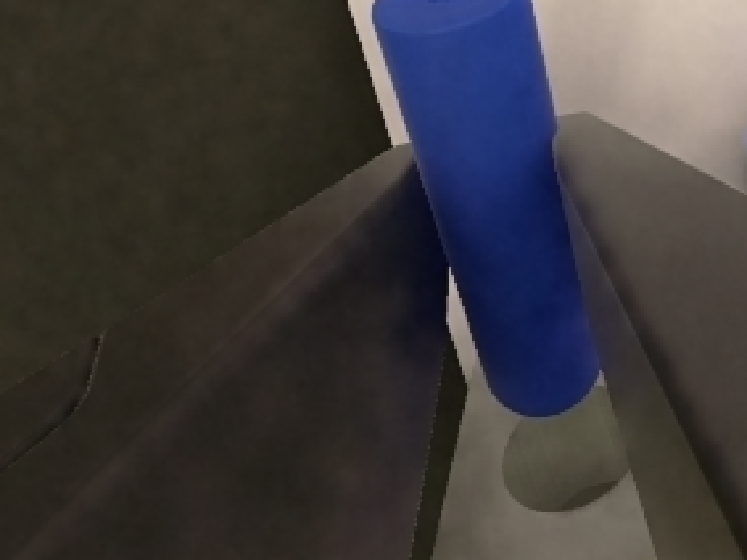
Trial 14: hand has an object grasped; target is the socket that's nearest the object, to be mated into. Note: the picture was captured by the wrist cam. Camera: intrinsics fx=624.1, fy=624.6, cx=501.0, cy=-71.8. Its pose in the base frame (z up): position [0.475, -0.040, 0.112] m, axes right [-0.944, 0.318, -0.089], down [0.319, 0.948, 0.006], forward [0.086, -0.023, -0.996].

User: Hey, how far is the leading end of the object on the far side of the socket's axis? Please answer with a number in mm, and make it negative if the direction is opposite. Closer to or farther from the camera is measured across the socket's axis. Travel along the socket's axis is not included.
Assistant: 0.1
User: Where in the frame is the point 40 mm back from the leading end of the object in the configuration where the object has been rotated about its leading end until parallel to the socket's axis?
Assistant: [437, 35]
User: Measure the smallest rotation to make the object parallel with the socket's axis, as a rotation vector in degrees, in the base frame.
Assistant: [22, 0, 8]
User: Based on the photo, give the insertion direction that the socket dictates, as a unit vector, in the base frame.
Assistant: [0.00, 1.00, 0.00]
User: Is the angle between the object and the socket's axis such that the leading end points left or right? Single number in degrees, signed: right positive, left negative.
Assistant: -2
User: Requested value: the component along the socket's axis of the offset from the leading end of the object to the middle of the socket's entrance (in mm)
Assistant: 10.6 mm
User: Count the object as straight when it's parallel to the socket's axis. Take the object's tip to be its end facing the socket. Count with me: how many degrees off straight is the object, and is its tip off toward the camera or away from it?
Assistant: 23 degrees, away from the camera.
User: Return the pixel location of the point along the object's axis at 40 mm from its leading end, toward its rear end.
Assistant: [470, 78]
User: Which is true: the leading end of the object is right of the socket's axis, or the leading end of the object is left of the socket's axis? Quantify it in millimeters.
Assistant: Right, 0.2 mm
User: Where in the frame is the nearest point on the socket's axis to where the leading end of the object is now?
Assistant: [542, 355]
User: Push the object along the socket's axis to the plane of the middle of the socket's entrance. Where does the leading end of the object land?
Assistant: [571, 440]
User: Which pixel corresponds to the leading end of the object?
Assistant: [543, 354]
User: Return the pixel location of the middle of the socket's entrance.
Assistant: [570, 441]
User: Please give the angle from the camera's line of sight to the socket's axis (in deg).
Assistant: 52 degrees
